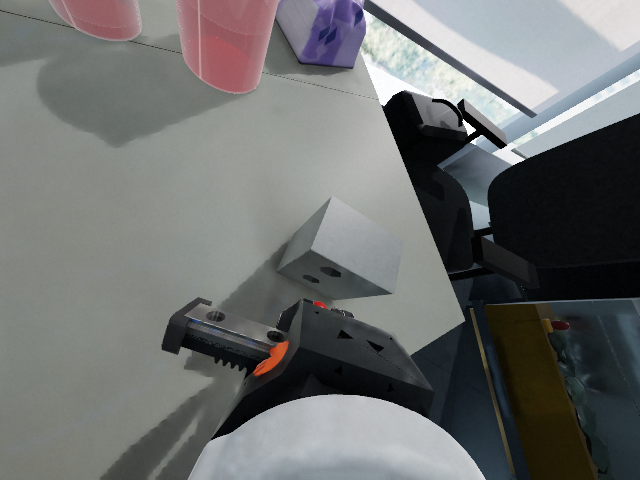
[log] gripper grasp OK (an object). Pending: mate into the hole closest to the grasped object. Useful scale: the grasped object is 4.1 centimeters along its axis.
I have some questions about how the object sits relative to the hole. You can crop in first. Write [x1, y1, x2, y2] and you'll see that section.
[270, 230, 370, 330]
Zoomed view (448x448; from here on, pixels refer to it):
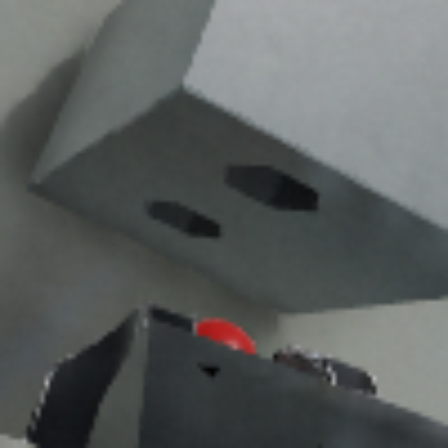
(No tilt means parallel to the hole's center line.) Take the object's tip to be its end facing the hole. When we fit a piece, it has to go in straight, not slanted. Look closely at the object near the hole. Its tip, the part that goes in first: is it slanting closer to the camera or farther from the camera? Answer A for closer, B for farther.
B
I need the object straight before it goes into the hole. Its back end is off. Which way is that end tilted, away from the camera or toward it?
Toward the camera.
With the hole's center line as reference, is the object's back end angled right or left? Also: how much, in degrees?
Right, 3°
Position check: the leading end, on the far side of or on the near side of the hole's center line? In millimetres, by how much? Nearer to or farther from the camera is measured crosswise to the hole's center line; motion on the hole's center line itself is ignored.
Hard to tell from this view: probably between 0.0 mm and 10.0 mm to the far side. I'd look again from closer, or from another side.
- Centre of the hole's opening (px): (270, 188)
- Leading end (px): (225, 322)
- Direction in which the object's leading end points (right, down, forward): [0.27, -0.81, 0.53]
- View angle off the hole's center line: 70°
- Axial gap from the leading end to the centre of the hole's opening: 23.0 mm
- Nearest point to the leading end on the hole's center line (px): (226, 318)
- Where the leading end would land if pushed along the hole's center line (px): (269, 194)
